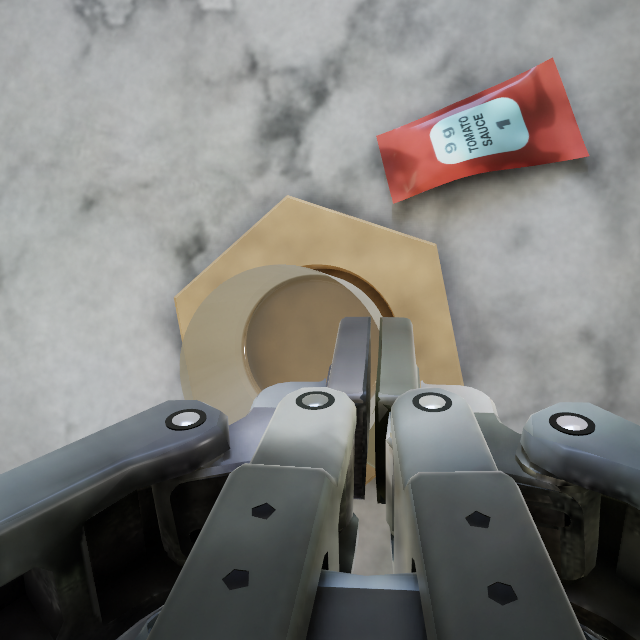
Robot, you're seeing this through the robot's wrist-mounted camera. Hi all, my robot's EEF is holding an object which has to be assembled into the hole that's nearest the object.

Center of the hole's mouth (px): (316, 347)
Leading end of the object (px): (315, 348)
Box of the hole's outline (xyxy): [235, 264, 400, 430]
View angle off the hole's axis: 7 degrees
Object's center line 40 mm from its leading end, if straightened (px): (296, 358)
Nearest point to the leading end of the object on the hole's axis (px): (315, 348)
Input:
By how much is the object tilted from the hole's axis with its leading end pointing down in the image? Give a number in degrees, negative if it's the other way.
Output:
-2
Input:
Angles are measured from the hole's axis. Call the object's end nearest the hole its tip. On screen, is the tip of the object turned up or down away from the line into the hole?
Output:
up
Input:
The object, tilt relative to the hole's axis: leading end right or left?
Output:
Right
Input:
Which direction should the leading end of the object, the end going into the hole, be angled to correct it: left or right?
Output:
left
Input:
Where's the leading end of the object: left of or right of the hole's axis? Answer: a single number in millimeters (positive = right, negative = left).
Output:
0.0
